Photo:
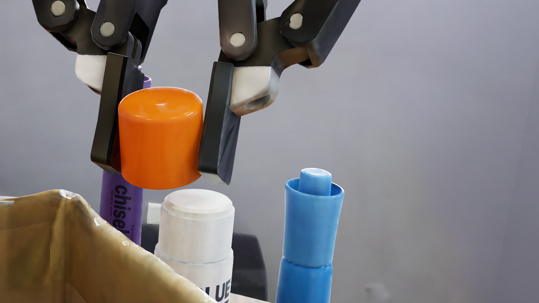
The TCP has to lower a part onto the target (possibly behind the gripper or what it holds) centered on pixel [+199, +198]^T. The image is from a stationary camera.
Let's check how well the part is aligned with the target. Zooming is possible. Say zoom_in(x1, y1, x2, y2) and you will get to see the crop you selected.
zoom_in(60, 10, 330, 280)
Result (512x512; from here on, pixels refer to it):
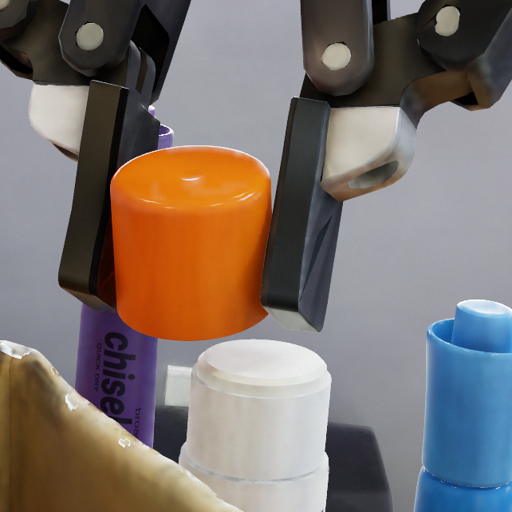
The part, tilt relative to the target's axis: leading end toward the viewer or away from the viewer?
away
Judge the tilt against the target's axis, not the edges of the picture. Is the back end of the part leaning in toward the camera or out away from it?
toward
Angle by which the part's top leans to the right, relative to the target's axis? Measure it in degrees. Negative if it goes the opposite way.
-6
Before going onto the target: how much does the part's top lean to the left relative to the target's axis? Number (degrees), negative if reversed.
6
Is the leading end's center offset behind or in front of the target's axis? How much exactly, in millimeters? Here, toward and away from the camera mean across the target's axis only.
behind, 2.2 mm
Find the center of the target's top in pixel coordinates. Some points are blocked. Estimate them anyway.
(264, 357)
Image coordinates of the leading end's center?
(196, 304)
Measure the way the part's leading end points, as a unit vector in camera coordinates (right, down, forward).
[0.02, 0.89, 0.45]
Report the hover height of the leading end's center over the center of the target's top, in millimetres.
8.2 mm
